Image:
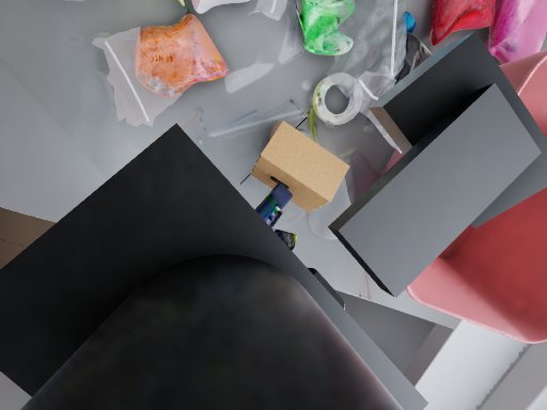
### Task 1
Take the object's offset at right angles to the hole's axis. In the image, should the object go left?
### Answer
Yes
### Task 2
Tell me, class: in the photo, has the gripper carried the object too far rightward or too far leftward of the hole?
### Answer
It has carried it too far rightward.
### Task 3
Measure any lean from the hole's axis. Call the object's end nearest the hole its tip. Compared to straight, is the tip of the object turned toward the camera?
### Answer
No
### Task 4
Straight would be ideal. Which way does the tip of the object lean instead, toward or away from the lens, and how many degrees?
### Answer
Away from the lens, 10.2°
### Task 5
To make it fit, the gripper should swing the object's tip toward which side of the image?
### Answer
Left
